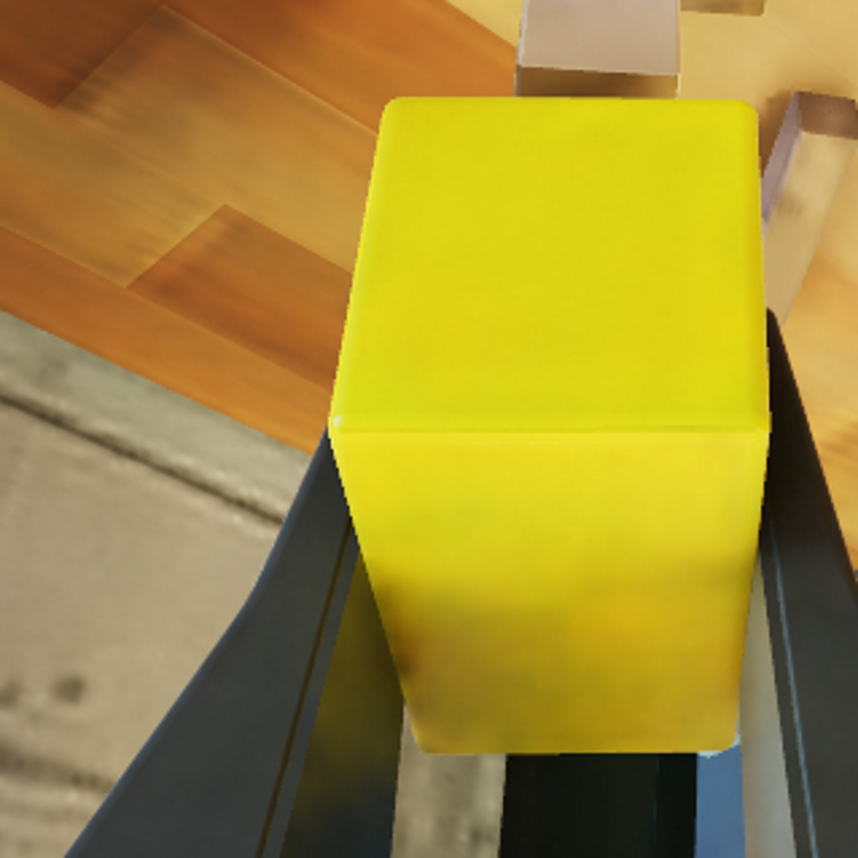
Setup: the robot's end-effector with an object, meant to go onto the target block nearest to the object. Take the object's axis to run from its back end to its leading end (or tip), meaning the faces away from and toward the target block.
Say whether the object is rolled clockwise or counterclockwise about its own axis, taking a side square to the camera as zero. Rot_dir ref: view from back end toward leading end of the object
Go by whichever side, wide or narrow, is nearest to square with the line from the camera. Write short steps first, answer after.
Across its leading end, its midline runs from (420, 302) to (741, 302)
Square to the camera, that would run from (419, 297) to (741, 307)
So it's rolled about 3° counterclockwise
=> counterclockwise
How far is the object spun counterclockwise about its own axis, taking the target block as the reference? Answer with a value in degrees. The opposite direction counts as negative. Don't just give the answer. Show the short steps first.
Across its leading end, its midline runs from (420, 302) to (741, 302)
Matched to the target block, that would run from (419, 296) to (741, 309)
So it's rolled about 4° counterclockwise
=> 4
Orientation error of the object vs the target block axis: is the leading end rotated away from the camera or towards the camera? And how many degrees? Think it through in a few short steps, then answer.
Leading end at (581, 302)
20 mm back along its center line: (570, 517)
If it were straight, that would be at (570, 504)
The difference has a component of 14.6 px away from the camera
At about 6.91 px/mm, that's 14.6 / 6.91 = 2.1 mm
Its back end leans asin(2.1 / 20) = 6° that way, so its leading end points towards the camera
=> towards, 6°
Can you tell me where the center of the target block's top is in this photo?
(591, 182)
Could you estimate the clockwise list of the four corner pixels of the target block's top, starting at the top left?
(515, 67), (683, 76), (658, 284), (508, 277)
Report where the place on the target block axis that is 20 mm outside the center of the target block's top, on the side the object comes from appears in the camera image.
(582, 354)
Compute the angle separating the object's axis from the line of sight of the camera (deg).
58°
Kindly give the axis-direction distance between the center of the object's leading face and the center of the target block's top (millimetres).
14.3 mm
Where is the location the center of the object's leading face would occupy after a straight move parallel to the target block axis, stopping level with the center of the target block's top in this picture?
(588, 183)
